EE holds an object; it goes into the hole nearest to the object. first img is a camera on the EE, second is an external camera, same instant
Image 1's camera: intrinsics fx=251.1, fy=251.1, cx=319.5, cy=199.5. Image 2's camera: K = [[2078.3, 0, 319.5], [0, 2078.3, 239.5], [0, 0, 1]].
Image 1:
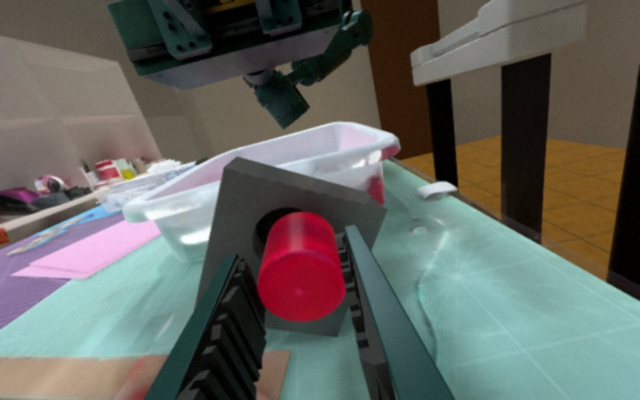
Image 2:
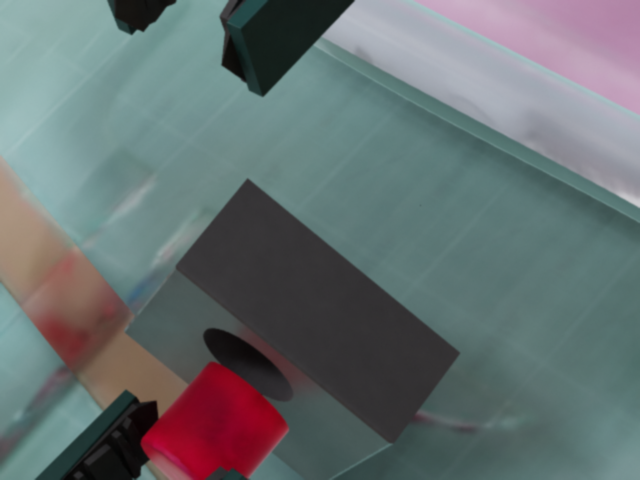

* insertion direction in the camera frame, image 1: [-0.15, -0.30, 0.94]
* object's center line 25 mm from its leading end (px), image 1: (301, 283)
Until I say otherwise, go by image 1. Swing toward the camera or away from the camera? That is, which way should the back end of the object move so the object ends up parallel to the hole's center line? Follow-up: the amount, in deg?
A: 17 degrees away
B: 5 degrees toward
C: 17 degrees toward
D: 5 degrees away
B
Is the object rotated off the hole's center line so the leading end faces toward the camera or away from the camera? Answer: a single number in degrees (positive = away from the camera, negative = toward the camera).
-5
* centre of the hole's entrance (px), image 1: (286, 239)
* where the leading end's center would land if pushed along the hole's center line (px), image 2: (266, 374)
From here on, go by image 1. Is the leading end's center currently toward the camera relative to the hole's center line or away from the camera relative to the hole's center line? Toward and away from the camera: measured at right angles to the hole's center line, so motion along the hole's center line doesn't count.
toward
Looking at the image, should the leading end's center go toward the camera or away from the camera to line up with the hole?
away
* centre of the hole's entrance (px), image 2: (247, 365)
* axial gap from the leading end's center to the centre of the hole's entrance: 8 mm
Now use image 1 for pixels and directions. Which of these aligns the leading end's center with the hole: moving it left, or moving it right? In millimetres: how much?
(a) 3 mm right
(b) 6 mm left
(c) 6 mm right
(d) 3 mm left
b
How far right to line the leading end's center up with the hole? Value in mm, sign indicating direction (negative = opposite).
-6
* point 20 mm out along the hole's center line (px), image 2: (204, 420)
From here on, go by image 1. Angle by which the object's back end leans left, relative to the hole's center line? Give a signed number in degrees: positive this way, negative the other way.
5
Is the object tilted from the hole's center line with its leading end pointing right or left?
right
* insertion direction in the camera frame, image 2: [0.58, -0.73, 0.38]
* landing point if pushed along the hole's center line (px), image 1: (300, 233)
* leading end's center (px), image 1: (301, 242)
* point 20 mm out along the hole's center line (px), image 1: (287, 263)
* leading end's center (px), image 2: (248, 396)
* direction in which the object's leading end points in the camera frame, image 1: [-0.07, -0.39, 0.92]
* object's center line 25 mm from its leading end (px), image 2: (187, 466)
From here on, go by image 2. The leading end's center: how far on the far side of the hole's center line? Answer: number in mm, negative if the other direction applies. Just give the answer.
-4
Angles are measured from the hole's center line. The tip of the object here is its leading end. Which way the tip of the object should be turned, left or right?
It should be turned to the left.
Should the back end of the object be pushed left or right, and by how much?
Right, 3°
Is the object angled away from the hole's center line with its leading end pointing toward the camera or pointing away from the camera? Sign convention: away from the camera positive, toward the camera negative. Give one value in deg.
-6
